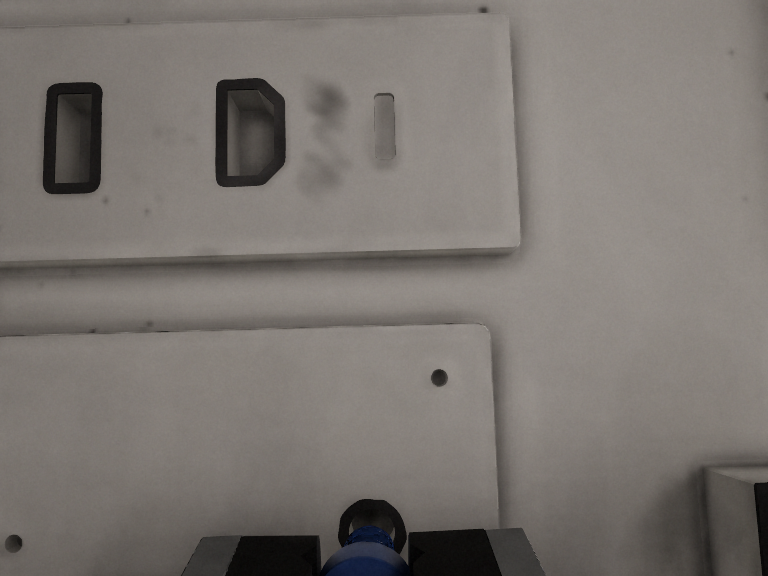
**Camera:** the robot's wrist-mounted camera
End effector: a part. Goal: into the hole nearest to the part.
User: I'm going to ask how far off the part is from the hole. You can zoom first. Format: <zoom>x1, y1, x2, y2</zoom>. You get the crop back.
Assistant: <zoom>300, 406, 470, 576</zoom>
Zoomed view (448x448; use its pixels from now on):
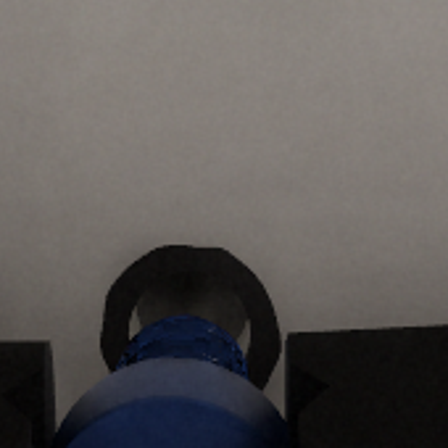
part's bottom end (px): (182, 382)
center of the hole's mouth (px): (189, 334)
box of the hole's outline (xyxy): [128, 271, 250, 398]
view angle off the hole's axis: 13.5°
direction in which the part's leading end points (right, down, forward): [0.00, 0.14, 0.99]

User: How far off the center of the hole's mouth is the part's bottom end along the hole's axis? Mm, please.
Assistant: Unclear from nearly end-on: probably 19 to 33 mm. A side view would help.
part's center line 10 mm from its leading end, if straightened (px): (177, 433)
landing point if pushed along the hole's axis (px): (191, 303)

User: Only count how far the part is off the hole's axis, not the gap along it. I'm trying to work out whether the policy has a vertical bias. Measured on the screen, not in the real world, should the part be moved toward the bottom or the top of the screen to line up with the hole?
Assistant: Bottom

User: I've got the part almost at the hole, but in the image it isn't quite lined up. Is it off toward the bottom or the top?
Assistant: top
